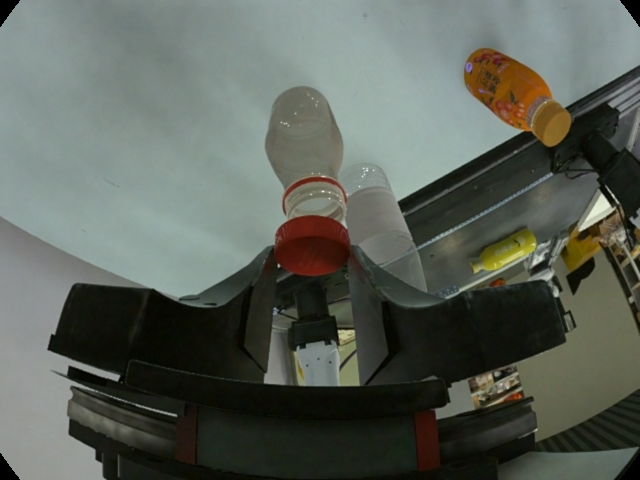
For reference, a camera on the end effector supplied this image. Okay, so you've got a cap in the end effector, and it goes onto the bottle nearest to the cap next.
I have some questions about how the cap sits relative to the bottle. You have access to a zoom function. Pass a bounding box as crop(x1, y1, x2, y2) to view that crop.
crop(220, 160, 360, 300)
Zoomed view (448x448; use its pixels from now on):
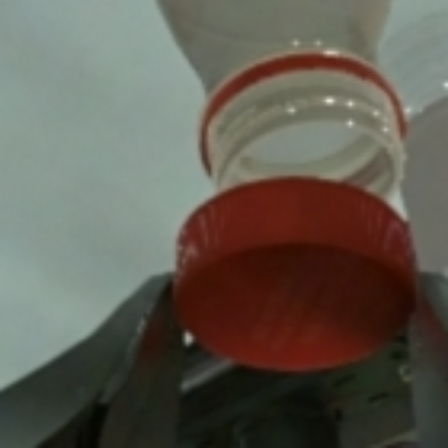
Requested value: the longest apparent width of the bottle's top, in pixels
185 px
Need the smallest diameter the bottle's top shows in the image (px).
119 px
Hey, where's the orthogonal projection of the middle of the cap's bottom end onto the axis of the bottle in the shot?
(326, 263)
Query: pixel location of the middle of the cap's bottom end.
(294, 254)
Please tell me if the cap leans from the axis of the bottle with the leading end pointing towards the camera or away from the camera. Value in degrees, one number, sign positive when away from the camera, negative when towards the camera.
1
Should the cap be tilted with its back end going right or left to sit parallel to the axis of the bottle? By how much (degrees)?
Right, 7 degrees
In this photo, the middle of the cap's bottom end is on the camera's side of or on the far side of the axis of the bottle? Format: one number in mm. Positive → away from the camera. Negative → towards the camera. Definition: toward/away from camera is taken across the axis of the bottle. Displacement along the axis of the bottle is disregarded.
-4.0
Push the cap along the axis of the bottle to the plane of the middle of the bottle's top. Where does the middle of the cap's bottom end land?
(281, 177)
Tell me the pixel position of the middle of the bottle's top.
(311, 186)
